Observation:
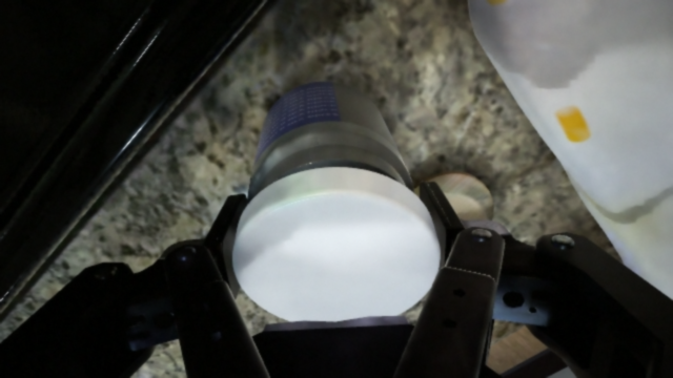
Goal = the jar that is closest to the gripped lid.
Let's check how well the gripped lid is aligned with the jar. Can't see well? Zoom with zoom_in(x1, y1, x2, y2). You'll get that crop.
zoom_in(120, 28, 470, 378)
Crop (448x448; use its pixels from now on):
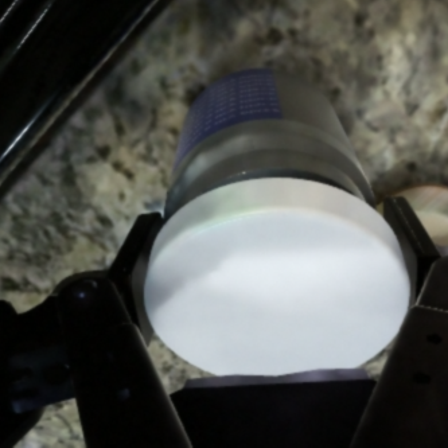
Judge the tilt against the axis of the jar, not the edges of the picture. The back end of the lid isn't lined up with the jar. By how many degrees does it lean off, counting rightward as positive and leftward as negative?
-3°
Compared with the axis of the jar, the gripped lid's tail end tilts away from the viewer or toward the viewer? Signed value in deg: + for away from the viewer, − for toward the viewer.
8
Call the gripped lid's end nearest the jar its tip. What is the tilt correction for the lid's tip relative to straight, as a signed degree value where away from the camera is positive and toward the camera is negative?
+8°
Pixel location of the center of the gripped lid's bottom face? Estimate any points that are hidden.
(276, 279)
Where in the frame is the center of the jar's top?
(274, 264)
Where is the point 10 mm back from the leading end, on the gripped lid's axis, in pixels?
(277, 309)
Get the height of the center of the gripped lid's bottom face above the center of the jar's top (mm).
5.6 mm
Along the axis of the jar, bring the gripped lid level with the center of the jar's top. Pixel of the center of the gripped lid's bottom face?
(275, 265)
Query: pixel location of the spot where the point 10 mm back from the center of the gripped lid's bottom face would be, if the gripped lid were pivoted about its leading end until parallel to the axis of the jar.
(279, 305)
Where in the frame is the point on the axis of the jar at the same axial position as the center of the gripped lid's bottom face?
(276, 277)
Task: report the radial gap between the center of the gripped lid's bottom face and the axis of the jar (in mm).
0.4 mm
